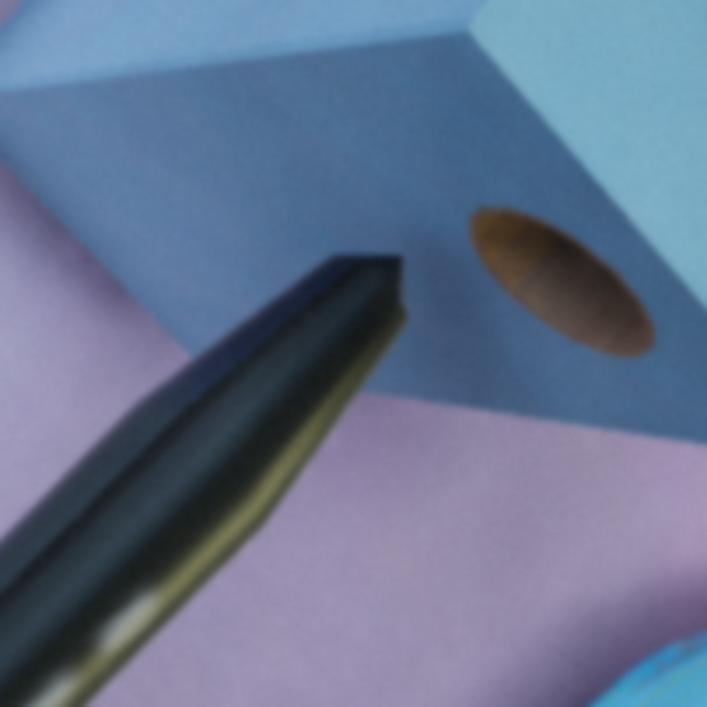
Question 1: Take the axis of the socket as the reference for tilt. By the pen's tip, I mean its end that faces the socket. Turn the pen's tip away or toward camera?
away

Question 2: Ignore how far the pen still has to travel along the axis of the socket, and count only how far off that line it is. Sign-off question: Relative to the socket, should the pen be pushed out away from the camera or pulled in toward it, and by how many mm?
In toward the camera, 2.5 mm

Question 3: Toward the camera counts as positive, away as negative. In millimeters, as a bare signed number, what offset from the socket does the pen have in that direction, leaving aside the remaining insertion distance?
-2.5

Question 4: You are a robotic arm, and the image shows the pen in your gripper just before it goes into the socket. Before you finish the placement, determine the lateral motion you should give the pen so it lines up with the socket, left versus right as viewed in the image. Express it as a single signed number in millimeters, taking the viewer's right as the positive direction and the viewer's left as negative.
+7.7 mm

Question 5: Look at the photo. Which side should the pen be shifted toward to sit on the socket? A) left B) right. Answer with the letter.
B

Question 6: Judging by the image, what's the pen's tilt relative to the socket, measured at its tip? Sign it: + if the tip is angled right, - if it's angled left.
3°

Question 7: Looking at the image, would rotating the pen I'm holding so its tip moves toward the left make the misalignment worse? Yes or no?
No

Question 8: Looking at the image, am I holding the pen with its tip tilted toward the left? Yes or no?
No
